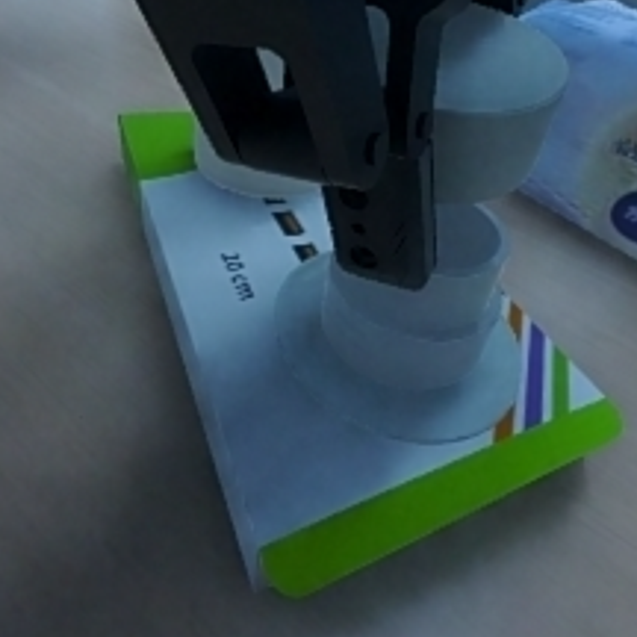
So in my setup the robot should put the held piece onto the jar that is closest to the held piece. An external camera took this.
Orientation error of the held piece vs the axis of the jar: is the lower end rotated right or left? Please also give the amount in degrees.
1° right
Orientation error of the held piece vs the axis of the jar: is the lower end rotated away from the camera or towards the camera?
away
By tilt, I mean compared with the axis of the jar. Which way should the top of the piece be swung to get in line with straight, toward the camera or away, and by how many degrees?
Away from the camera, 11°
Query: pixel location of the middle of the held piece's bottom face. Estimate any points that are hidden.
(429, 132)
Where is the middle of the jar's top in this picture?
(431, 222)
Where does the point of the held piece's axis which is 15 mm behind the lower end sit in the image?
(441, 78)
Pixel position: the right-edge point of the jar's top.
(512, 244)
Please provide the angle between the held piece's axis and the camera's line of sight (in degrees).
56
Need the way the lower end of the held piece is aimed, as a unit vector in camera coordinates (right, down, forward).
[-0.10, 0.70, 0.71]
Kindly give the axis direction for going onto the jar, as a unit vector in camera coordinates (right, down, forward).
[-0.17, 0.81, 0.57]
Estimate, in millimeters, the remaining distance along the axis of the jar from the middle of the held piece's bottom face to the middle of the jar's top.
24.7 mm
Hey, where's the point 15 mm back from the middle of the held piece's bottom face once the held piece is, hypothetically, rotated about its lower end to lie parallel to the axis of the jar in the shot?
(444, 73)
